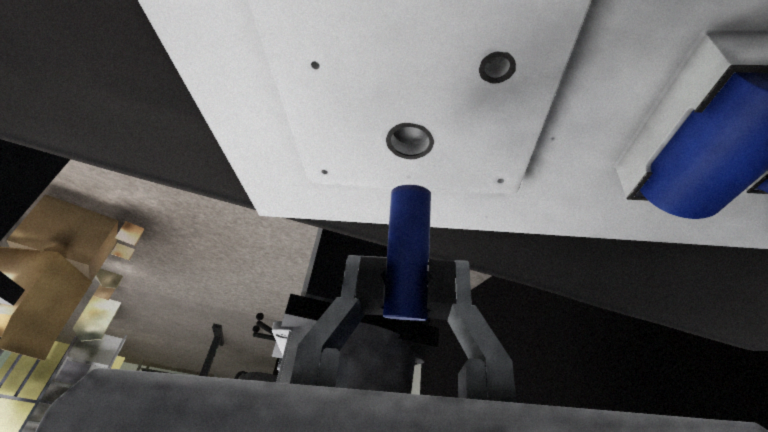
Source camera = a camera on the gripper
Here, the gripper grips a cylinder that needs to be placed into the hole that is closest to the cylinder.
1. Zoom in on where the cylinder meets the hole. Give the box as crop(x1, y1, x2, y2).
crop(290, 50, 620, 380)
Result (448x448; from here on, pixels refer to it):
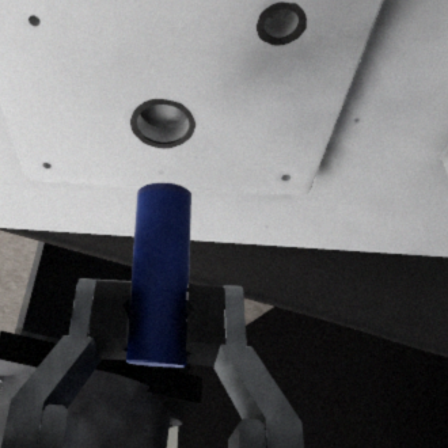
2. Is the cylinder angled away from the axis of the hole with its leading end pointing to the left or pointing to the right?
left
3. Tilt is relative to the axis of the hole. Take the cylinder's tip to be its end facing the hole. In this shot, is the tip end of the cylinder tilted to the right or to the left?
It's tilted to the left.
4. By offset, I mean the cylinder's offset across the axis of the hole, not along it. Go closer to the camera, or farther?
Farther.
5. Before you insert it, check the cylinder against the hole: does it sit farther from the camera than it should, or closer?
Closer
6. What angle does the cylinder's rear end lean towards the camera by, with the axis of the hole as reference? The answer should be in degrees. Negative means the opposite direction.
-17
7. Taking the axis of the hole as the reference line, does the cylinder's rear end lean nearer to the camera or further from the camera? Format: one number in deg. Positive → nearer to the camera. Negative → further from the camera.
-17
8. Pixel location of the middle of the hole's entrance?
(162, 125)
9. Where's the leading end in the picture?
(164, 193)
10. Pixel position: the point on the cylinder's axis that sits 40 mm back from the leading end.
(158, 327)
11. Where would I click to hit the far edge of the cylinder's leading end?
(162, 203)
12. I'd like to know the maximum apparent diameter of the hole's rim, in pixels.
52 px
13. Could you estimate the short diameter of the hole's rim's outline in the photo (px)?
39 px
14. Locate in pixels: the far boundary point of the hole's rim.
(161, 144)
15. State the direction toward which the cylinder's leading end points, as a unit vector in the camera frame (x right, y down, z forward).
[0.07, -0.94, 0.32]
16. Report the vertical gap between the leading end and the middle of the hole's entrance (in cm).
3.07 cm
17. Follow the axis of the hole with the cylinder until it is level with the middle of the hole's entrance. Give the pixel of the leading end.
(170, 122)
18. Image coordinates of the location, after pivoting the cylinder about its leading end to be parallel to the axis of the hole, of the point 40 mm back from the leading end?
(153, 314)
